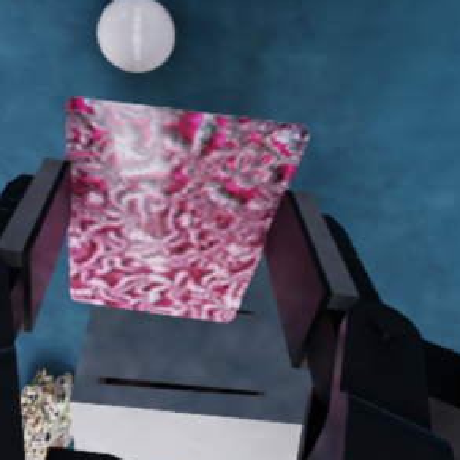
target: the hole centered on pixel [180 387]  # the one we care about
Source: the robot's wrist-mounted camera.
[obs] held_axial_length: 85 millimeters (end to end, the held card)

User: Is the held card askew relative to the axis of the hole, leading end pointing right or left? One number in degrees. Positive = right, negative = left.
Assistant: -6

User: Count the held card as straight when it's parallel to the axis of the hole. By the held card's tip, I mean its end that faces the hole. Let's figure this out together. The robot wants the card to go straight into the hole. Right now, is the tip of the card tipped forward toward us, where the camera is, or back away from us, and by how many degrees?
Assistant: Back away from us, 7 degrees.

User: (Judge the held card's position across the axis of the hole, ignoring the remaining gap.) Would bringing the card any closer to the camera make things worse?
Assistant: No
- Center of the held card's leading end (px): x=150, y=311
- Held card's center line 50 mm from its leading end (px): x=169, y=215
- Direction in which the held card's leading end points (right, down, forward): [-0.10, 0.77, 0.63]
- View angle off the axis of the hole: 30 degrees
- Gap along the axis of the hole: 34.1 mm
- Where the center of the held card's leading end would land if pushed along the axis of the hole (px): x=149, y=369
